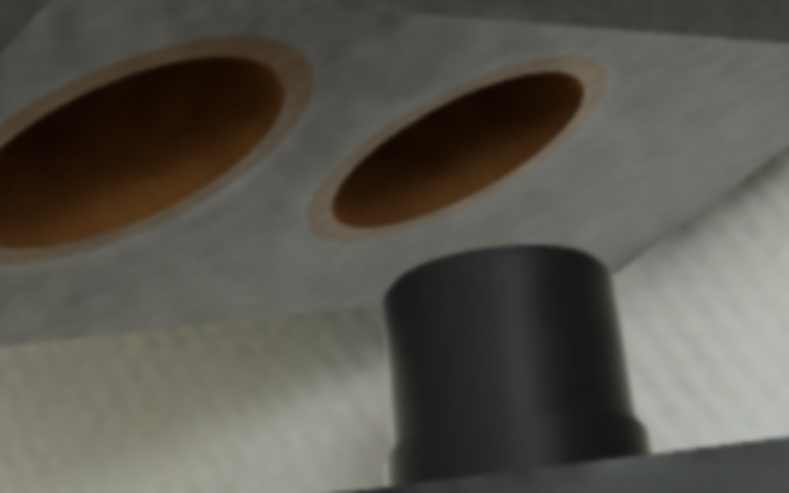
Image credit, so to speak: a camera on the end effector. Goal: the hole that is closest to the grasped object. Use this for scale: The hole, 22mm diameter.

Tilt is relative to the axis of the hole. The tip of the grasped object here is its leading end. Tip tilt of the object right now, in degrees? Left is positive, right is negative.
-20°
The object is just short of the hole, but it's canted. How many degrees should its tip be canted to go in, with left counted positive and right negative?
+20°
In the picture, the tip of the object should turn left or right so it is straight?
left
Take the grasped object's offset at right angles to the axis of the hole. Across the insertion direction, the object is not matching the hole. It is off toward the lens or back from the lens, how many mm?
Toward the lens, 4.5 mm.
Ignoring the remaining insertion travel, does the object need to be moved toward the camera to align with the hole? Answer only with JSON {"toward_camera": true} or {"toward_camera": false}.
{"toward_camera": false}
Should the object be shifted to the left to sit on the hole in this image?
No
